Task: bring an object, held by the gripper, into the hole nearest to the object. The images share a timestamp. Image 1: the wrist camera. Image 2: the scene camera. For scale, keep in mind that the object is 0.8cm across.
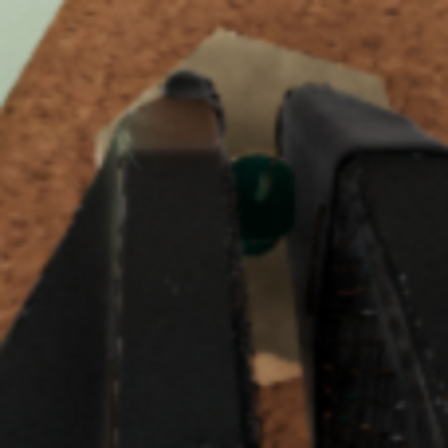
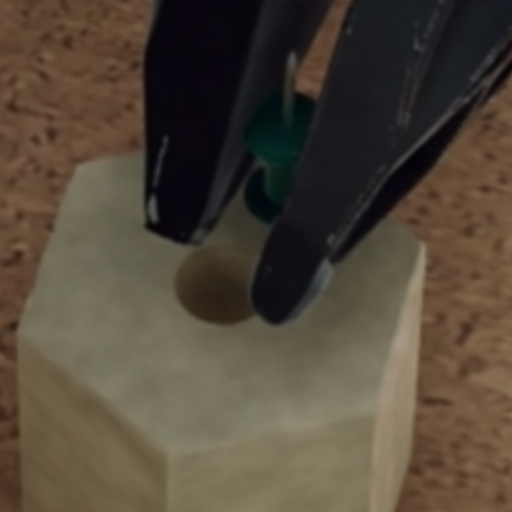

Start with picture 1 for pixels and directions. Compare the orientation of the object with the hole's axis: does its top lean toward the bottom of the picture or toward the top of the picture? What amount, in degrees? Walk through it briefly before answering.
Bottom at (247, 224)
20 mm back along its center line: (268, 175)
If it were straight, that would be at (276, 179)
The difference has a component of 3.3 px toward the top of the picture
At about 11.96 px/mm, that's 3.3 / 11.96 = 0.3 mm
Its top leans asin(0.3 / 20) = 1° that way, so its bottom points toward the bottom of the picture
=> Up, 1°
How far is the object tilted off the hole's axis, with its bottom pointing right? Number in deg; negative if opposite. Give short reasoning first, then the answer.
Bottom at (247, 224)
20 mm back along its center line: (268, 175)
If it were straight, that would be at (276, 179)
The difference has a component of 8.1 px left
At about 12.04 px/mm, that's 8.1 / 12.04 = 0.7 mm
Its top leans asin(0.7 / 20) = 2° that way, so its bottom points right
=> 2
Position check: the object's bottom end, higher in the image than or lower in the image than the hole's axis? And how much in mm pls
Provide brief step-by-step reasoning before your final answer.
Bottom at (247, 224), hole at (263, 187)
Gap along the axis ≈ 8.2 mm
Pushed straight in, it lands at (238, 238)
Its miss has a component of 51.1 px toward the bottom of the picture
Scale that way ≈ 9.11 px/mm
Offset = 51.1 / 9.11 = 5.6 mm
=> Lower, 5.6 mm
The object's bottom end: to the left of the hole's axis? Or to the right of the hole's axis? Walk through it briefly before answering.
Bottom at (247, 224), hole at (263, 187)
Gap along the axis ≈ 8.2 mm
Pushed straight in, it lands at (238, 238)
Its miss has a component of 27.1 px left
Scale that way ≈ 9.05 px/mm
Offset = 27.1 / 9.05 = 3.0 mm
=> Left
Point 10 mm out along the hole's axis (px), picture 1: (276, 165)
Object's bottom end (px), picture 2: (280, 201)
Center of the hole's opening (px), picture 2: (223, 284)
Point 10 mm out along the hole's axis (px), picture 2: (224, 222)
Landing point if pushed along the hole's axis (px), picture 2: (278, 253)
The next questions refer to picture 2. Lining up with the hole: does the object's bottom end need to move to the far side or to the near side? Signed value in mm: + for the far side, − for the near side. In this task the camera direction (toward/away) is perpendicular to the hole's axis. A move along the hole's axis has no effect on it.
-3.8
